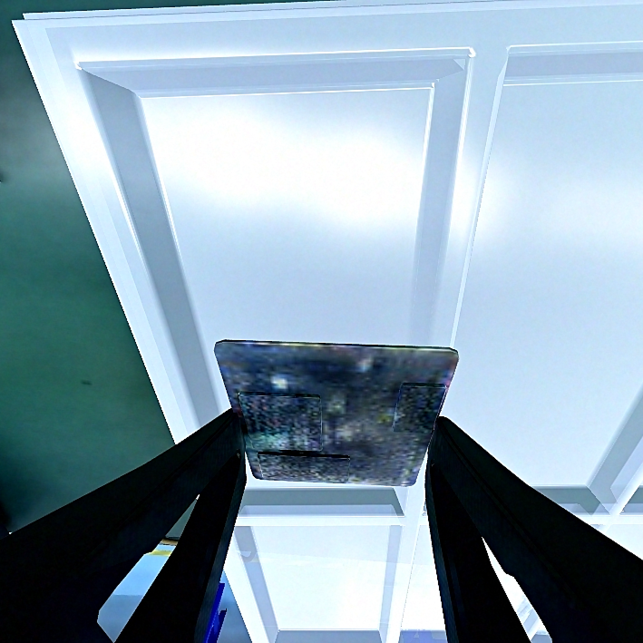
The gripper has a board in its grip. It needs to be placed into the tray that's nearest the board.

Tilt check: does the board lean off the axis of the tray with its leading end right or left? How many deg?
right, 1 degree

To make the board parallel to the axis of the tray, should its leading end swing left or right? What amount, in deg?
left, 1 degree

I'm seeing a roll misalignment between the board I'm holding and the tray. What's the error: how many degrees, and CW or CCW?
2° CW

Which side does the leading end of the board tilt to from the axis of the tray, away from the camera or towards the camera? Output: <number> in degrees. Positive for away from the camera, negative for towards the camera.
-10

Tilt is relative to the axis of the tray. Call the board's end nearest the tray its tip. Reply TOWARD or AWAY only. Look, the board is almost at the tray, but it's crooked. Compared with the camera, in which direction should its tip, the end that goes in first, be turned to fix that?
AWAY

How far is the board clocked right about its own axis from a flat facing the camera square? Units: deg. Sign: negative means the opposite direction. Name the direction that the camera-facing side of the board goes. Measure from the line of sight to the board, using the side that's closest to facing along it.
-1

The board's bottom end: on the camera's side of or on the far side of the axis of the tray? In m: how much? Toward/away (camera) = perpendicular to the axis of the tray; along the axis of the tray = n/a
far side, 0.001 m

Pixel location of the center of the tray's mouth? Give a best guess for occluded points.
(302, 374)

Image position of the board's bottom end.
(334, 426)

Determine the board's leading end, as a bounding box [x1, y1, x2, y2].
[211, 338, 461, 484]

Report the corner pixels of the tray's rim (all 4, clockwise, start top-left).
(79, 67), (472, 52), (405, 516), (226, 517)

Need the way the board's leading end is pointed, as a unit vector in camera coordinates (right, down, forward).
[0.04, -0.66, 0.75]

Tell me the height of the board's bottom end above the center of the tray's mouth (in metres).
0.024 m

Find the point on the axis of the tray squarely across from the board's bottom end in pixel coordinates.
(294, 422)

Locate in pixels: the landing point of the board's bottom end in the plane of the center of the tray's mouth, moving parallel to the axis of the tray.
(334, 378)

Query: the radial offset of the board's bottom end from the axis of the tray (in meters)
0.012 m
